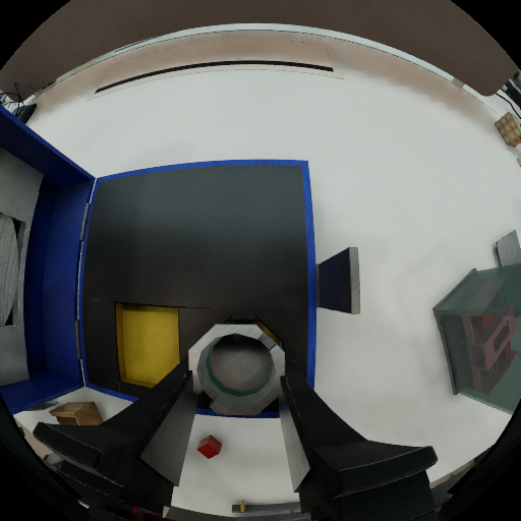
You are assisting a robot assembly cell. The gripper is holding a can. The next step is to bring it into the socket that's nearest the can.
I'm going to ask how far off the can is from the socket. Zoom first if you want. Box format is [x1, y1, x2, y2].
[170, 280, 310, 420]
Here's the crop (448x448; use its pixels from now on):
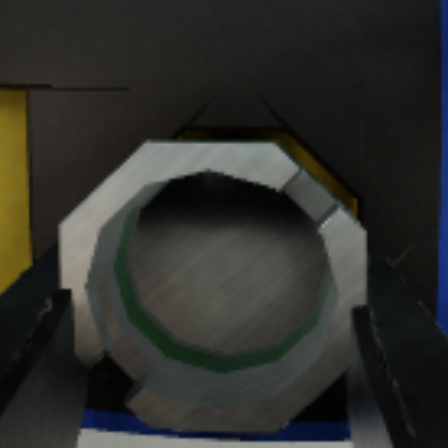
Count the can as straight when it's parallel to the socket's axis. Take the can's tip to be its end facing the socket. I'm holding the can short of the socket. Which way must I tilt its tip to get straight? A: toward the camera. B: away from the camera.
A
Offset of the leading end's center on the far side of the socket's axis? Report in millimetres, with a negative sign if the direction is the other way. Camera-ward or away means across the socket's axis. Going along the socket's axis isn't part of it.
0.0
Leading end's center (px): (228, 257)
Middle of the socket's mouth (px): (235, 248)
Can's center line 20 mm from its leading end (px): (217, 279)
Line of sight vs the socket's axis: 17°
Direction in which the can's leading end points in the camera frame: [0.00, 0.27, 0.96]
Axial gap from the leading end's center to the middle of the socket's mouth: 6.0 mm
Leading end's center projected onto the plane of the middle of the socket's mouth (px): (231, 247)
